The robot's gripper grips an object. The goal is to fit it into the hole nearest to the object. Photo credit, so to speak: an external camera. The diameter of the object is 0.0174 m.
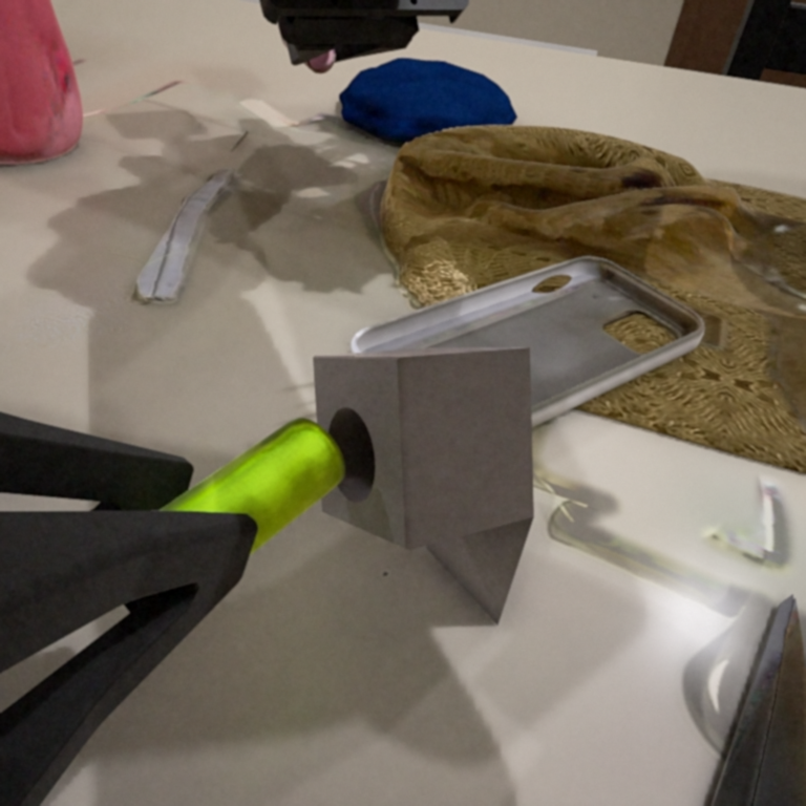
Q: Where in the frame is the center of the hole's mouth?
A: x=350, y=455
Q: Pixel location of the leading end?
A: x=320, y=448
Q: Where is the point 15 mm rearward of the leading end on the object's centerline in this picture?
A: x=267, y=487
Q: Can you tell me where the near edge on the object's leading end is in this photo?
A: x=339, y=444
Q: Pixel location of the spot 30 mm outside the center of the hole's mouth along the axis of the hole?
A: x=219, y=476
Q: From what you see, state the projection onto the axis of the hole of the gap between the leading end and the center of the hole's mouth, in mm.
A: 7.4
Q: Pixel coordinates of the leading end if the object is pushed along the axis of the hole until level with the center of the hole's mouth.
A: x=349, y=443
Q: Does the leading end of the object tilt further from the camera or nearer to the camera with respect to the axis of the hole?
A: further
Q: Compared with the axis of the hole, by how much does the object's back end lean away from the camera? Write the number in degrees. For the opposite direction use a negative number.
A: -3
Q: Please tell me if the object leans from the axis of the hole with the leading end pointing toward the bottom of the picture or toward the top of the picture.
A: up
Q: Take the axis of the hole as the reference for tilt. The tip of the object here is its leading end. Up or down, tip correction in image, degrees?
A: Down 25°
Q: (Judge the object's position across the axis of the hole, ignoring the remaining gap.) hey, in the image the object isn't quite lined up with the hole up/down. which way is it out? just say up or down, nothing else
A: up
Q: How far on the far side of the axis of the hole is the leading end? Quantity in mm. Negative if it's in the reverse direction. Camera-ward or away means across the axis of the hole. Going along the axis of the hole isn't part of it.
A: -0.6
